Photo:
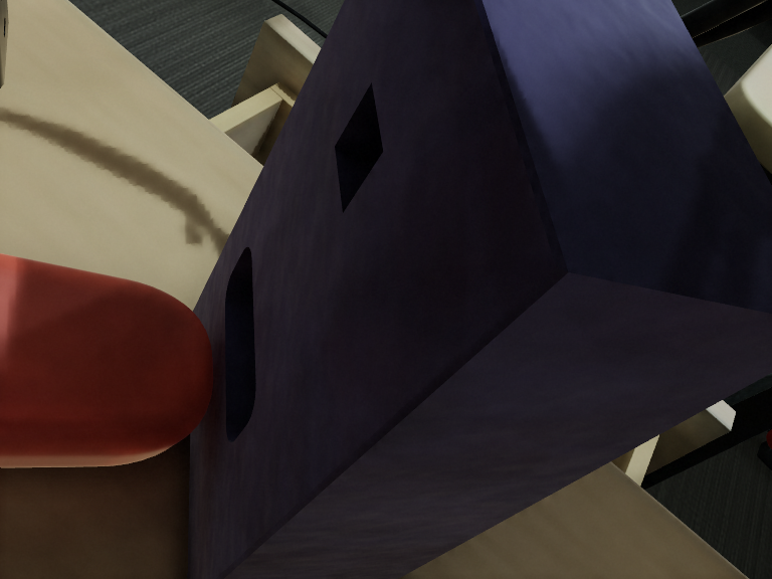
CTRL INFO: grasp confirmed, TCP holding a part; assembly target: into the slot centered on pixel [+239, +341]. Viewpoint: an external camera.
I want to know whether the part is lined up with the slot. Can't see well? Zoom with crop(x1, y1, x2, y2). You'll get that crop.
crop(0, 119, 460, 579)
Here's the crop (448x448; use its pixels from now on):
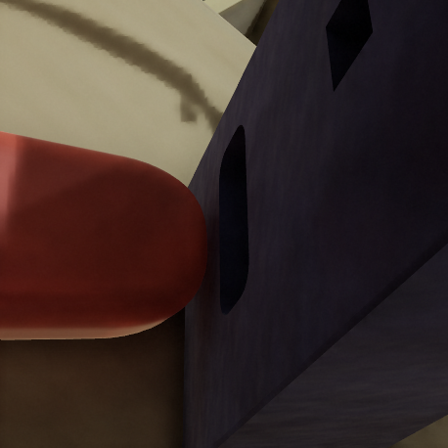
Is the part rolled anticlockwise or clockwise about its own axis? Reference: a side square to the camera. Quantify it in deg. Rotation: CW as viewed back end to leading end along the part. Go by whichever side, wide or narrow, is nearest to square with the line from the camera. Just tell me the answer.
22° anticlockwise
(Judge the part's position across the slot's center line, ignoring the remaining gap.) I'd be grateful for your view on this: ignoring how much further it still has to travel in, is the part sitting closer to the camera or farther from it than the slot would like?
farther
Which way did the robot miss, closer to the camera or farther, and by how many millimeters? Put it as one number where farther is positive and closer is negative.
+20 mm
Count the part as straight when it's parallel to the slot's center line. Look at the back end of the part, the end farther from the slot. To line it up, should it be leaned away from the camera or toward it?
Away
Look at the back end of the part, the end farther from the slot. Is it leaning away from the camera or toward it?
Toward it
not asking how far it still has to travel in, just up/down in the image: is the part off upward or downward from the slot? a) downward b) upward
a
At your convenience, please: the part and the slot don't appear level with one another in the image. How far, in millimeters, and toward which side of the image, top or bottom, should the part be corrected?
Toward the top, 9 mm
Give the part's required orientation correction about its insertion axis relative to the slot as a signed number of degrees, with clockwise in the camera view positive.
-6°
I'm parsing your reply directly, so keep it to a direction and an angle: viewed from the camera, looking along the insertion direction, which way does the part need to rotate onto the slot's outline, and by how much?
counterclockwise 6°
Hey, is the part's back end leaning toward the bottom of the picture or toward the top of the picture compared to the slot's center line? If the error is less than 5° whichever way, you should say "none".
none
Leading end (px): (194,252)
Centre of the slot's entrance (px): (232,216)
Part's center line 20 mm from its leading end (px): (111,244)
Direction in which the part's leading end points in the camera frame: [0.78, 0.17, 0.61]
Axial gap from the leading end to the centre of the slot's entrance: 3 mm
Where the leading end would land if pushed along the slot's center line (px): (205,253)
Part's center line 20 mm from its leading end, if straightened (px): (107,244)
